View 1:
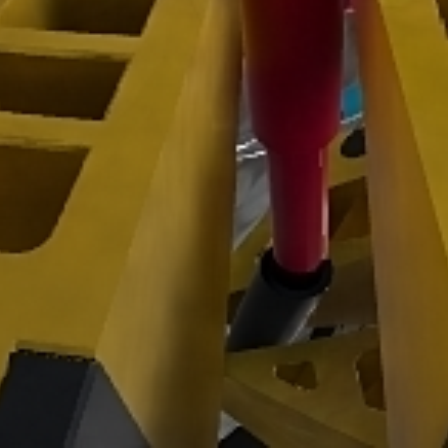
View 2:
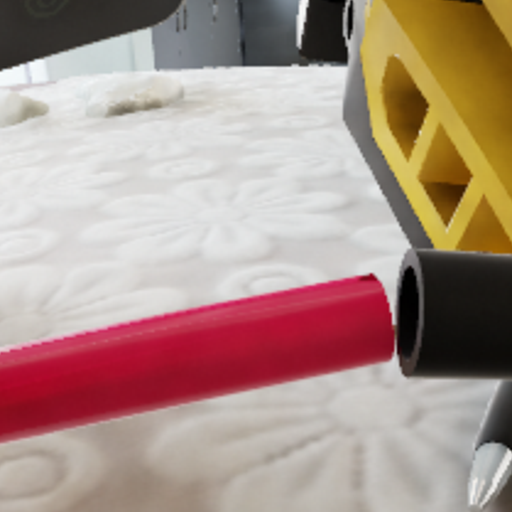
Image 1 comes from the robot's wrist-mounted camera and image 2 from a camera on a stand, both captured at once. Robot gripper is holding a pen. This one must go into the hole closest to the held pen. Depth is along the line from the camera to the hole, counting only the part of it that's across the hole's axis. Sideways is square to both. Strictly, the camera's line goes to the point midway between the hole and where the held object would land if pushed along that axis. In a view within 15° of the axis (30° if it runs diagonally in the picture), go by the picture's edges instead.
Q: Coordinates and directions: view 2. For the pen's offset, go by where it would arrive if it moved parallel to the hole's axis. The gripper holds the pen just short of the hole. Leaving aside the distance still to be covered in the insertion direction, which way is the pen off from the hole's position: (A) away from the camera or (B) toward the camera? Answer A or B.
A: A
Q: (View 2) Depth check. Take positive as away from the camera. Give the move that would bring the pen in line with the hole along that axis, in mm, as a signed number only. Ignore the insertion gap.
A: -2.1
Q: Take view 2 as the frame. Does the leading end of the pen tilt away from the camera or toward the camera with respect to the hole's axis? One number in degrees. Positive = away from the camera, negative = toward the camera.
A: 4
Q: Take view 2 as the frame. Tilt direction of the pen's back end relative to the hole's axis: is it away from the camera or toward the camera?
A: toward
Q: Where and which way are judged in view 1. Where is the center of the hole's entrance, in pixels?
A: x=296, y=268
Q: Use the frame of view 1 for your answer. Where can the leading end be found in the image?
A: x=300, y=251
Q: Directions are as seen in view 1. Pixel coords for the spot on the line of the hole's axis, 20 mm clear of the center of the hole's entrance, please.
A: x=329, y=205
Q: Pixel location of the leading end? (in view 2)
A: x=380, y=317
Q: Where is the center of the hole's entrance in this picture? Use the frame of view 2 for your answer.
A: x=408, y=312
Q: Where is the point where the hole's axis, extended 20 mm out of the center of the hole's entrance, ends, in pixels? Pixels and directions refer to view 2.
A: x=161, y=305
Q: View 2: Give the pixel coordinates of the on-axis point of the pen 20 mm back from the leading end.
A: x=143, y=366
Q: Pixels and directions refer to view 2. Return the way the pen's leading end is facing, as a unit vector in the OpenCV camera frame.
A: [0.96, -0.21, 0.17]
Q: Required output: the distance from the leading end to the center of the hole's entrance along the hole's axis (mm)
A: 1.9 mm
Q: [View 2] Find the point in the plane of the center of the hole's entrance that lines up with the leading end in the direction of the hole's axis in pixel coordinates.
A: x=402, y=318
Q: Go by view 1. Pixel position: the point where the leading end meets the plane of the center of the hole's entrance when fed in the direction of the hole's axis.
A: x=297, y=256
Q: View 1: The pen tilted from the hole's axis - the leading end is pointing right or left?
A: right
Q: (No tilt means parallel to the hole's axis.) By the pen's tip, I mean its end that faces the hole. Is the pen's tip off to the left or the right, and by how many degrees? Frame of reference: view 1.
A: The right, 12°
